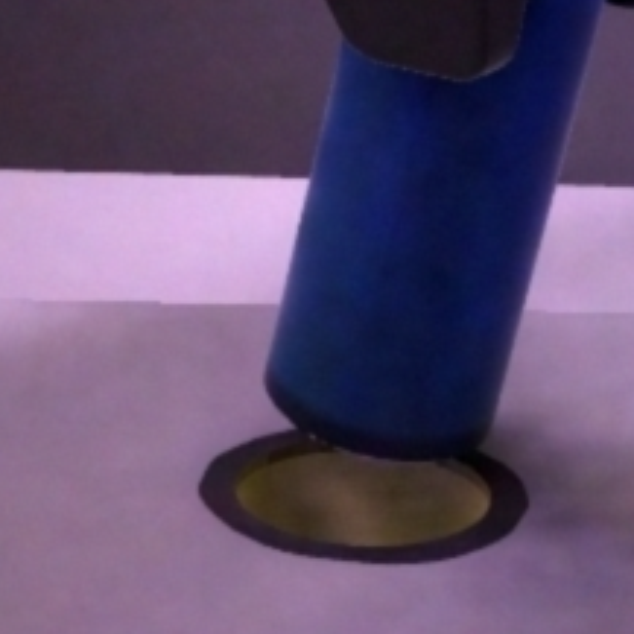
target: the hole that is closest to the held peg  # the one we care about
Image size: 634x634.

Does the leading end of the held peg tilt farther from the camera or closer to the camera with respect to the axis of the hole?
farther
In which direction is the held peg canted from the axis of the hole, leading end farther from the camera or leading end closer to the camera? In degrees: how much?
farther, 7°
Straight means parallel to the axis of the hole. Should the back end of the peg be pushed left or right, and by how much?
Left, 9°
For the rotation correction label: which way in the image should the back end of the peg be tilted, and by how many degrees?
Left, 9°
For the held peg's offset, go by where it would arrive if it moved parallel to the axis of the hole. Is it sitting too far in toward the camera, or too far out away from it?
Too far out away from it
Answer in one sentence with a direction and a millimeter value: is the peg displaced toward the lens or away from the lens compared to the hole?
It is displaced 8.1 mm away from the lens.
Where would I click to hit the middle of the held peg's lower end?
x=377, y=403
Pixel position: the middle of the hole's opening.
x=363, y=491
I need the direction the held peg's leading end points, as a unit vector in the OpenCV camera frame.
[-0.25, 0.84, 0.48]
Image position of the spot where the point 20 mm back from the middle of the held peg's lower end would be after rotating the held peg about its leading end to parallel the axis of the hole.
x=392, y=128
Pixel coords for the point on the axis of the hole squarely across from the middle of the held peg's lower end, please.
x=365, y=451
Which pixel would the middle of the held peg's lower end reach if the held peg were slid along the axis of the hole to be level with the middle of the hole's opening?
x=375, y=442
